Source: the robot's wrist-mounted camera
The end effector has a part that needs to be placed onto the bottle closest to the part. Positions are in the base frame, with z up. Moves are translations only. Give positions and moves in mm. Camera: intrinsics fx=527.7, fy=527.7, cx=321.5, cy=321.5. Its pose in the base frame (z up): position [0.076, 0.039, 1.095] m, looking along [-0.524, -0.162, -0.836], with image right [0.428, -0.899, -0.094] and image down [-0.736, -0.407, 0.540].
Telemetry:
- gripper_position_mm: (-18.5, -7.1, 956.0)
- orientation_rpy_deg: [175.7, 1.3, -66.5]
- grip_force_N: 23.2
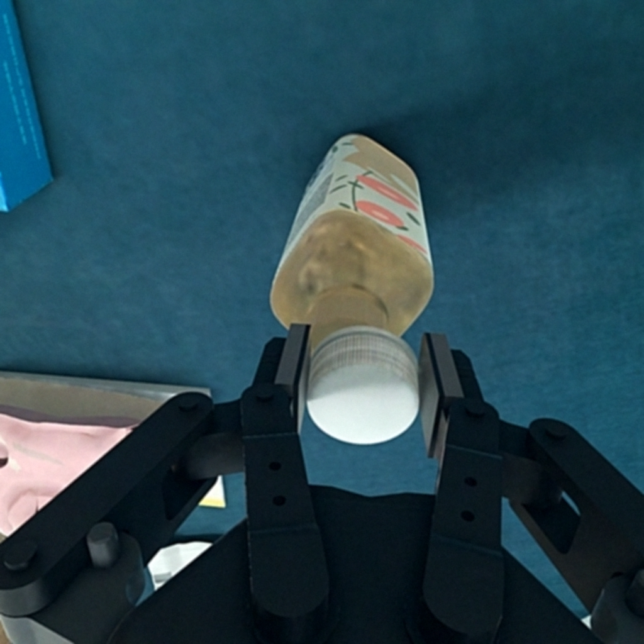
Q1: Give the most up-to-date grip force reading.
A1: 23.2 N

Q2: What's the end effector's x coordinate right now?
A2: -18.5 mm

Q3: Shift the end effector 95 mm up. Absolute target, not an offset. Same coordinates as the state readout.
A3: (-18.5, -7.1, 1051.0)
